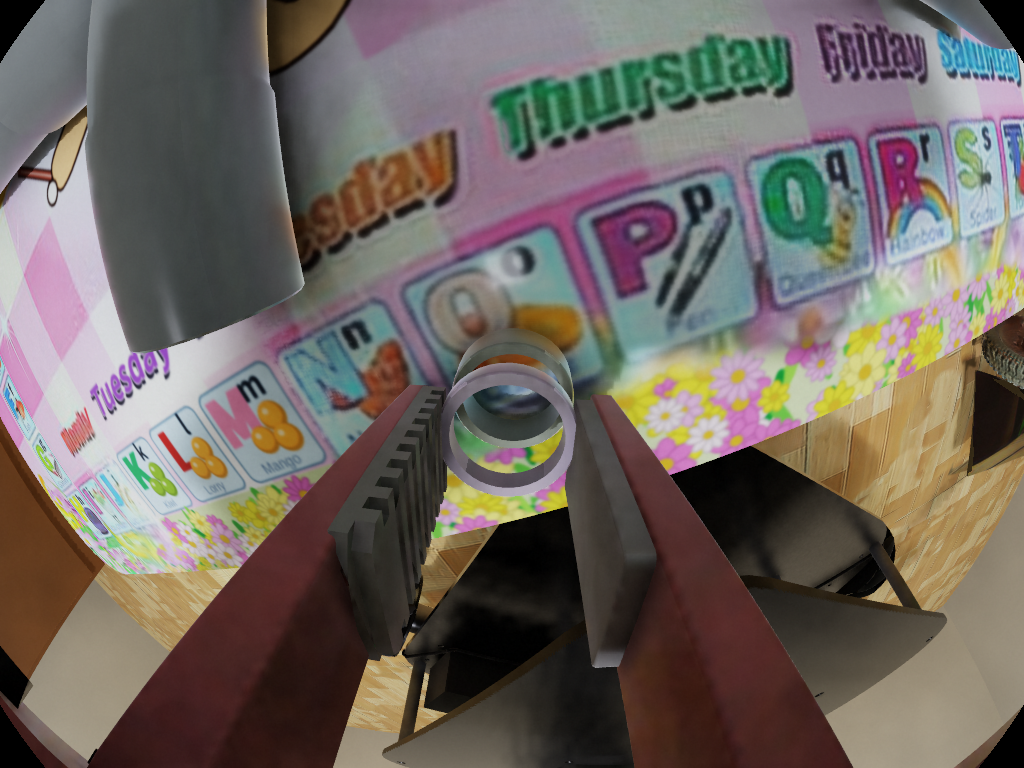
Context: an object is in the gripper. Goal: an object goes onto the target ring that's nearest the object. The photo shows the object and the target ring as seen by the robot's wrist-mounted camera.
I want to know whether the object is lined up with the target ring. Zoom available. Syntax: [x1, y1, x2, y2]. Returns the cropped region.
[430, 330, 670, 570]
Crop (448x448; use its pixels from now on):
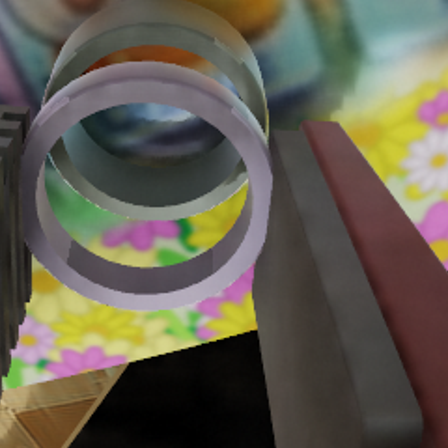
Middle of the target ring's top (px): x=153, y=130
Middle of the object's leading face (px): x=145, y=180
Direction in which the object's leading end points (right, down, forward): [0.03, -0.35, 0.94]
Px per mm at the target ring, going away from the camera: 8.2
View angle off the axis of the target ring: 30°
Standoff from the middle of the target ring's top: 10.2 mm
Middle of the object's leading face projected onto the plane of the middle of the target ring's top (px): x=150, y=127
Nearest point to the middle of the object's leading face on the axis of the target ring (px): x=149, y=183
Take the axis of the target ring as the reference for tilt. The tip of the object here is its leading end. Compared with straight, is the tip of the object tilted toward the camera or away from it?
The tip is tilted 7° away from the camera.
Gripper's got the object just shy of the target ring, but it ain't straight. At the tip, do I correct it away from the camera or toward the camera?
Toward
